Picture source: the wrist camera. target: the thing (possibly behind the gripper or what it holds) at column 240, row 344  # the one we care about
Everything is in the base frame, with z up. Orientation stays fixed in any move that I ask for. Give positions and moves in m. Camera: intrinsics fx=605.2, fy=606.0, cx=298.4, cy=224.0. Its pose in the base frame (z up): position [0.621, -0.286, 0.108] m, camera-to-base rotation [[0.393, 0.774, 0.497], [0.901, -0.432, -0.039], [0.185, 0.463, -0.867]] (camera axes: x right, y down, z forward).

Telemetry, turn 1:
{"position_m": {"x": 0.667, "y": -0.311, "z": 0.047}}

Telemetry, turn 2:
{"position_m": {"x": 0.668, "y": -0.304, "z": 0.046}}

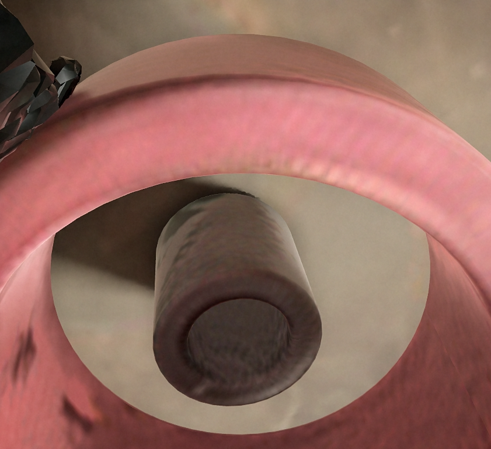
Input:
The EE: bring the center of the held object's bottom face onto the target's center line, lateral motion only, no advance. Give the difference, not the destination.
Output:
{"x": 0.013, "y": -0.007, "z": 0.000}
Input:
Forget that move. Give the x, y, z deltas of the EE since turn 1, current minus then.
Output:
{"x": 0.001, "y": 0.007, "z": -0.001}
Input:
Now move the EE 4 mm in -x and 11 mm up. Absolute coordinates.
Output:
{"x": 0.664, "y": -0.304, "z": 0.057}
